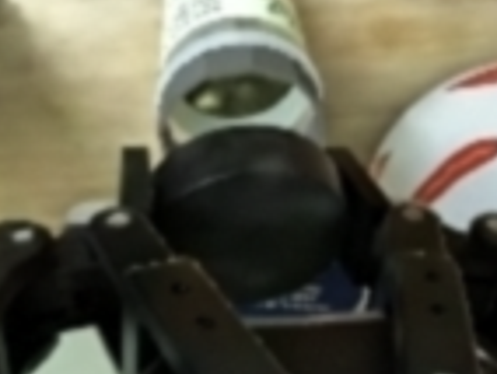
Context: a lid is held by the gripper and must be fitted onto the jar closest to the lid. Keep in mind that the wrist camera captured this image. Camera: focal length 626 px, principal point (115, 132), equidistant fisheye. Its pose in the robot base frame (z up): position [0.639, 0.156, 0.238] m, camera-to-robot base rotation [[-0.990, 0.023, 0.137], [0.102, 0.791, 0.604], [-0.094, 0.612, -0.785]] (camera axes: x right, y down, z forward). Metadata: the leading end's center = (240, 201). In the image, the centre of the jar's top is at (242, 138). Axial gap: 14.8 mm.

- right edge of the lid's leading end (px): (337, 186)
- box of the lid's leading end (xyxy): [141, 123, 335, 264]
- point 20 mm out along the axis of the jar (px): (247, 189)
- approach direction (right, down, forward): [0.09, -0.61, 0.79]
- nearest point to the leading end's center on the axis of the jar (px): (246, 175)
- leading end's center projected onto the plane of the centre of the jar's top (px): (237, 164)
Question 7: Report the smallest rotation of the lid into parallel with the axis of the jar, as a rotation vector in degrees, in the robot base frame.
[2, 5, 0]
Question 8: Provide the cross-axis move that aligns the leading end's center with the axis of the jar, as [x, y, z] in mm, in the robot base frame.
[-1.3, -9.0, 0.0]
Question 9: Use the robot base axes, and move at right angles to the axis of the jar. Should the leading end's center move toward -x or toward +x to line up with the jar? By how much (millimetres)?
1 mm -x
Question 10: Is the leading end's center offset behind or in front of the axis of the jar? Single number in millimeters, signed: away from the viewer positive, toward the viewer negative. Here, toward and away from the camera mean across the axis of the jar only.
9
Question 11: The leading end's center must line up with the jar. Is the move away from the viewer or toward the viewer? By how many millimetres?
9 mm toward
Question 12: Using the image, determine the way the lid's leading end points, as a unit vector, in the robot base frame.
[0.08, -0.04, -1.00]
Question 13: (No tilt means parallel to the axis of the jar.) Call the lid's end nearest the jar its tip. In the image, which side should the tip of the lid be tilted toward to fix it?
Right
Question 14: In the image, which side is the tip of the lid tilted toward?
Left
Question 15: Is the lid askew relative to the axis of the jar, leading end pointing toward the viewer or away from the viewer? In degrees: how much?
2 degrees toward
